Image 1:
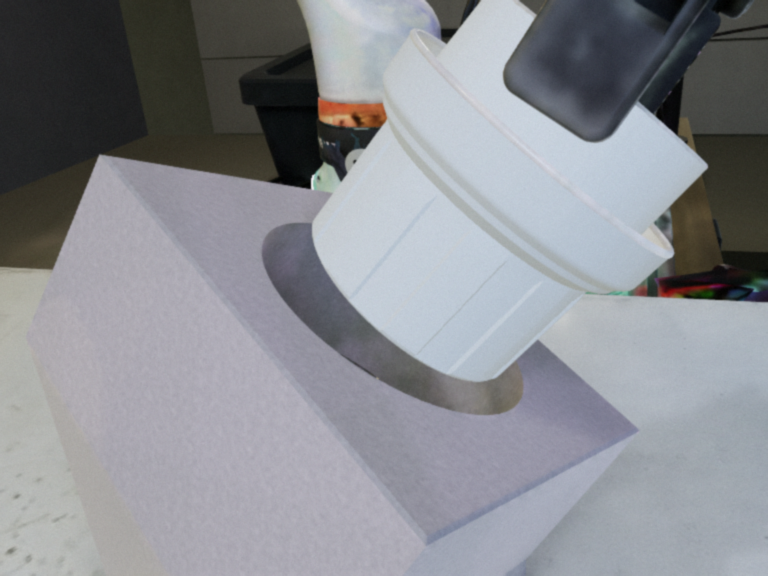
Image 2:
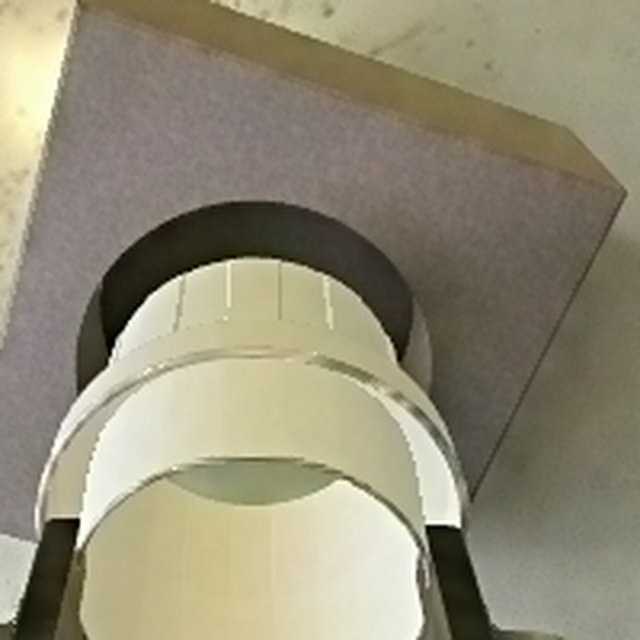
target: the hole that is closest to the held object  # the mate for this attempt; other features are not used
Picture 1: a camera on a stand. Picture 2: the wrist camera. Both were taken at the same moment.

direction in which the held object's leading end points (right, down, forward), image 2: [0.04, -0.64, 0.76]
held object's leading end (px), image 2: (252, 389)
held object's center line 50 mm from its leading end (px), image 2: (251, 546)
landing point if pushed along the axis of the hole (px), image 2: (253, 379)
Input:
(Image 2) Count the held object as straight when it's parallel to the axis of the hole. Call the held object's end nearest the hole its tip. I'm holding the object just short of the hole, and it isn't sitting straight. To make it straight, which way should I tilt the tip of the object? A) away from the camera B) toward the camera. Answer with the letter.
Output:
A
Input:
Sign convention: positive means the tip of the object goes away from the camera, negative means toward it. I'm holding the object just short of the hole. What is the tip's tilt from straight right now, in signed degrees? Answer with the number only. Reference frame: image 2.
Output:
-8
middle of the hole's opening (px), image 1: (397, 308)
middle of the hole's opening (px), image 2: (251, 379)
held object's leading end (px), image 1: (408, 293)
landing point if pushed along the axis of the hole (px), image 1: (398, 308)
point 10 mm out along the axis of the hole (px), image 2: (250, 400)
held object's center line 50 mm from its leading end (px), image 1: (550, 131)
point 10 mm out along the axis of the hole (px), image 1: (418, 276)
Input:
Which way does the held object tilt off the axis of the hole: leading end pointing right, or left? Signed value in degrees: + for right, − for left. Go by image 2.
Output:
-2
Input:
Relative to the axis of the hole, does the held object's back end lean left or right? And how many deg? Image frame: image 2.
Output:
right, 2°
